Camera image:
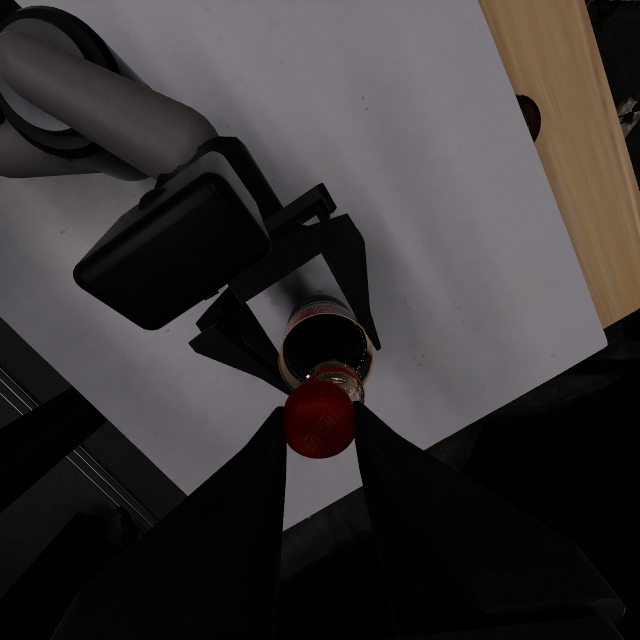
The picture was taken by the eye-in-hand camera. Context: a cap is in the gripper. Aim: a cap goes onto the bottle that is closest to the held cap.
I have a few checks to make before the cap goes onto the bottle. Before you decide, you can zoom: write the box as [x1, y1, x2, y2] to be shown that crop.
[250, 300, 430, 480]
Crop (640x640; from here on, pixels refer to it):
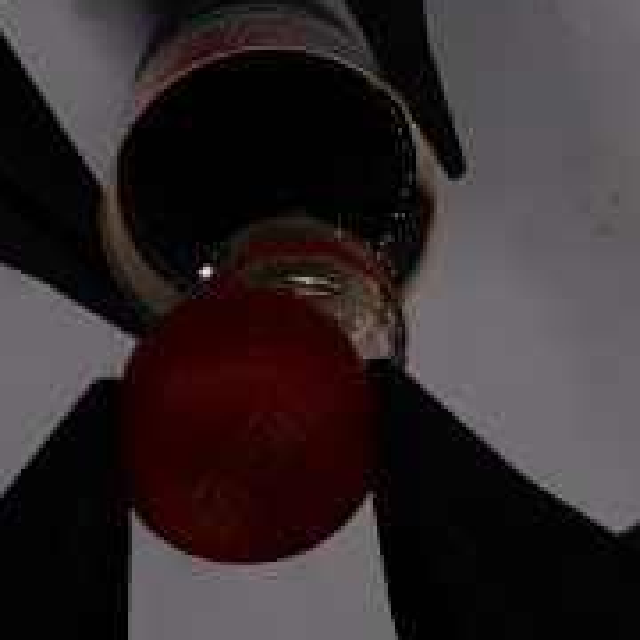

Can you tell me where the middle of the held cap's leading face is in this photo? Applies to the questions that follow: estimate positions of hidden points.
[244, 394]

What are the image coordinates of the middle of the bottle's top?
[306, 400]

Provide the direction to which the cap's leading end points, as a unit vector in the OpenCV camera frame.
[-0.06, -0.29, 0.96]

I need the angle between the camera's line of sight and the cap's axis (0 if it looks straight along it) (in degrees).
35.7°

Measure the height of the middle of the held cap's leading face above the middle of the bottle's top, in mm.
1.2 mm

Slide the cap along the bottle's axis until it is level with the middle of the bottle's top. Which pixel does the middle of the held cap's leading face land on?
[243, 388]

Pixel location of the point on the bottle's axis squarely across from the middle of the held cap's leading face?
[307, 406]

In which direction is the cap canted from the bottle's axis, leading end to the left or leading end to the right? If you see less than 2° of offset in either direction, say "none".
none

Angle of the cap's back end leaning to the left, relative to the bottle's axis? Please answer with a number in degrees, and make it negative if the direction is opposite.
-0.3

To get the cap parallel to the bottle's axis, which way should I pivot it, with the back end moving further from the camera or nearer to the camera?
Nearer

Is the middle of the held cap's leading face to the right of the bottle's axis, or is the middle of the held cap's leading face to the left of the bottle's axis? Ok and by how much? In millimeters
Left, 7.4 mm

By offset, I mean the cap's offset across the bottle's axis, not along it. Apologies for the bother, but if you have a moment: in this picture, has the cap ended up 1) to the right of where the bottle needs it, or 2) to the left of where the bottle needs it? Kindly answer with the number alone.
2

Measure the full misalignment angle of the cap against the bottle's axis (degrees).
2.3°
